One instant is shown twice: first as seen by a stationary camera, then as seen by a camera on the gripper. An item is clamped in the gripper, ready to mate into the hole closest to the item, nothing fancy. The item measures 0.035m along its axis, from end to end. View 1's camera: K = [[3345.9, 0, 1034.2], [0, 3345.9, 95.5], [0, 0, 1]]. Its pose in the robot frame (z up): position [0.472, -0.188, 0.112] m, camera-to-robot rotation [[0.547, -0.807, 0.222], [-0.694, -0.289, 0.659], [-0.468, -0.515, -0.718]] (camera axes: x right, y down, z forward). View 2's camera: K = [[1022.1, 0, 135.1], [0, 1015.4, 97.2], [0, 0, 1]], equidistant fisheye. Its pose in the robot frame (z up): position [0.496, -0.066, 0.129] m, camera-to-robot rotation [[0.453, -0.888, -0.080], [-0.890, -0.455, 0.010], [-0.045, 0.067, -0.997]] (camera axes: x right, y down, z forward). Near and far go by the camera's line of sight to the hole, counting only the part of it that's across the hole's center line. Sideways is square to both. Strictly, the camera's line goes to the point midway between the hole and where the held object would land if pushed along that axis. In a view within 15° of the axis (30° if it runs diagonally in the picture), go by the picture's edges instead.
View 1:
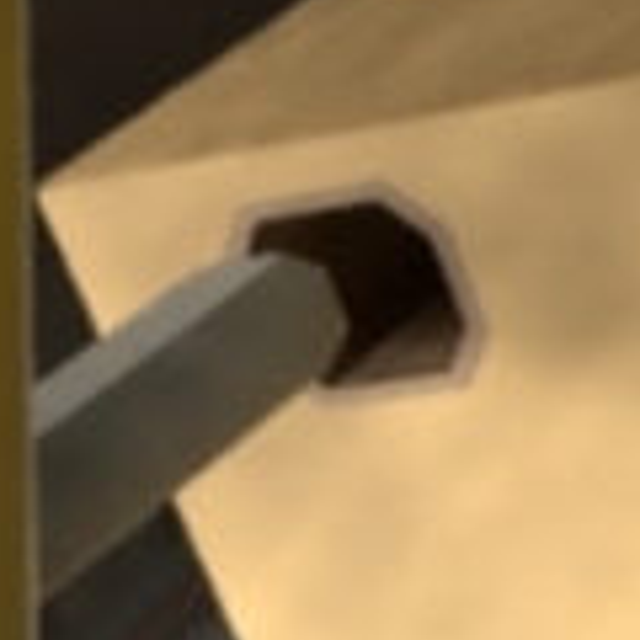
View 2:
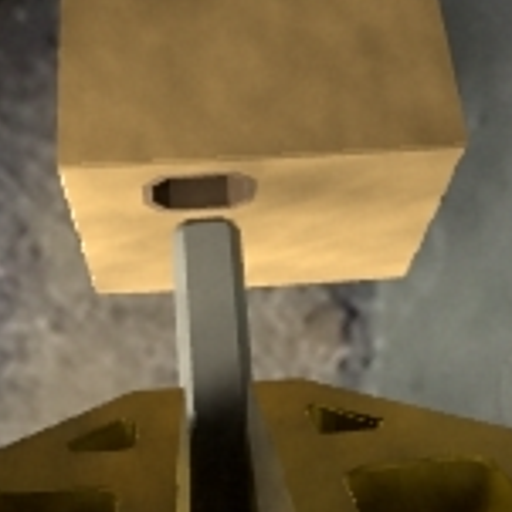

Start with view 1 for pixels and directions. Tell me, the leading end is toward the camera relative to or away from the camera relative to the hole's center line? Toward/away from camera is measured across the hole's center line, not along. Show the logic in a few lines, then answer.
View 1: leading end at (285, 302), hole at (353, 297)
View 2: leading end at (205, 222), hole at (199, 193)
Let g be the gap along the axis, d the offset away from view 1's camera, and s the offset downward in view 1
s ≈ -1.7 mm
In view 1 it looks 2.2 mm out along the axis: 0.69 g + 0.72 d + 0.01 s = 2.2
In view 2 it looks 0.4 mm across the axis (right is positive): -0.92 d + 0.39 s = 0.4
Solving: g = 4.4 mm, d = -1.2 mm
Final answer: toward
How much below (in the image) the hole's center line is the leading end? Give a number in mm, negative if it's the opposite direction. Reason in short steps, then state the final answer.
Leading end at (285, 302), hole at (353, 297)
Gap along the axis ≈ 4.4 mm
Pushed straight in, it lands at (343, 254)
Its miss has a component of 39.0 px up in the image
Scale that way ≈ 23.55 px/mm
Offset = 39.0 / 23.55 = 1.7 mm
Final answer: -1.7
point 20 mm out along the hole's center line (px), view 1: (68, 538)
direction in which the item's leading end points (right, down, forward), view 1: [0.37, -0.37, 0.85]
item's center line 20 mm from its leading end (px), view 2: (217, 404)
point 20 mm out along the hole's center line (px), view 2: (208, 368)
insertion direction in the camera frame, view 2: [-0.02, -0.86, 0.51]
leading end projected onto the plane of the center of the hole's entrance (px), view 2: (203, 185)
